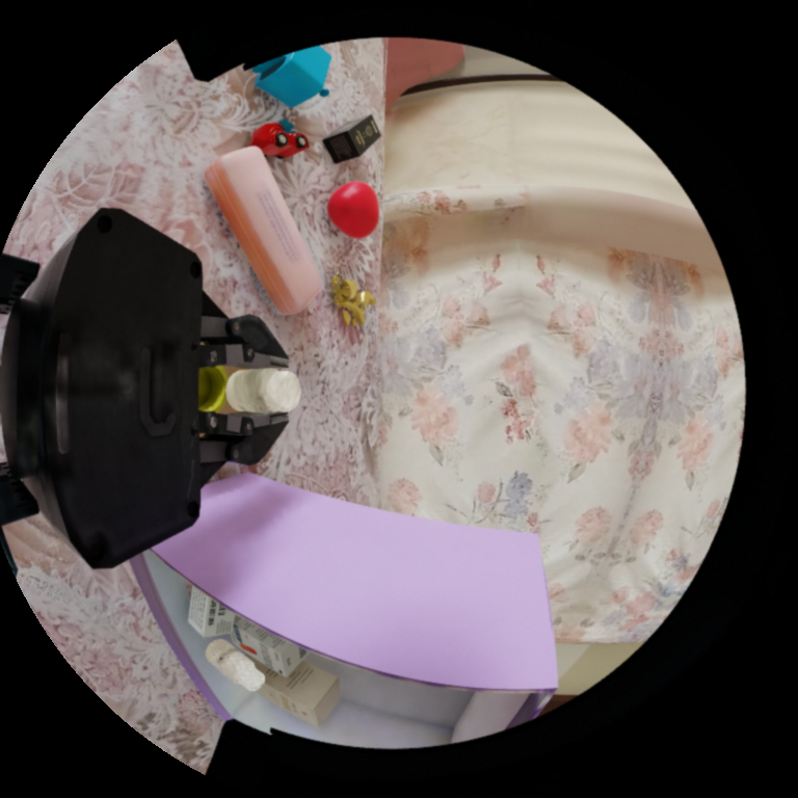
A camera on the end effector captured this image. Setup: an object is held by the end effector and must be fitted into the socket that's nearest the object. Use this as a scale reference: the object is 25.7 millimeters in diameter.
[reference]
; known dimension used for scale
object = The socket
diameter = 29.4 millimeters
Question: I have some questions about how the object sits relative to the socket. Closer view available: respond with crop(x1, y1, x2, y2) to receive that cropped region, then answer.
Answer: crop(170, 310, 350, 490)
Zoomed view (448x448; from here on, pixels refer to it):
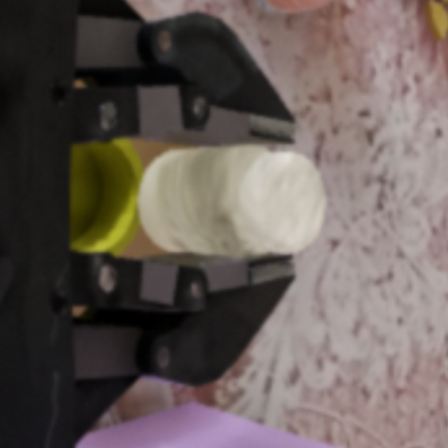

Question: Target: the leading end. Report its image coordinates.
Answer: [176, 201]

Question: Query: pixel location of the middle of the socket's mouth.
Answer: [90, 195]

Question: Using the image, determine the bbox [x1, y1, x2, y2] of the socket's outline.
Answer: [39, 135, 136, 254]

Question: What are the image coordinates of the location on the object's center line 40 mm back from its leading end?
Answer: [282, 202]

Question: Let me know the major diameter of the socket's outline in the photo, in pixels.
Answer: 119 px

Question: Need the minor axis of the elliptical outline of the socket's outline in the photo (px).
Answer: 96 px

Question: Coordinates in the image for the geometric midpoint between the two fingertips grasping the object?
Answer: [239, 199]

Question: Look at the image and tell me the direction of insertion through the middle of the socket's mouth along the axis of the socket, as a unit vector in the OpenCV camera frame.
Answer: [-0.92, -0.09, 0.39]

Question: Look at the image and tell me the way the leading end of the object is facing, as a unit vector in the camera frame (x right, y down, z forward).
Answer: [-0.92, -0.03, 0.40]

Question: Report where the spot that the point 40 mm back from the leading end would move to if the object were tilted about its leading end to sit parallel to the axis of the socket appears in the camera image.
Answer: [283, 214]

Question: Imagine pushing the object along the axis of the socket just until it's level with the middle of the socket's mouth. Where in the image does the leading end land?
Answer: [148, 197]

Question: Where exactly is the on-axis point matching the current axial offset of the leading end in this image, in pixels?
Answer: [115, 199]

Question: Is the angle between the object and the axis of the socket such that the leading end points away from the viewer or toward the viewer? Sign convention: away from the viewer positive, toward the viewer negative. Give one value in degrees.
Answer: 1

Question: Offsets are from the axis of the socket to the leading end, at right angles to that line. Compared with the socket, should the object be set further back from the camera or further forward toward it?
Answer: Further forward

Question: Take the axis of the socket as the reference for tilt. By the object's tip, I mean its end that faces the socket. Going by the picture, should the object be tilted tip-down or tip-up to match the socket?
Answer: tip-up
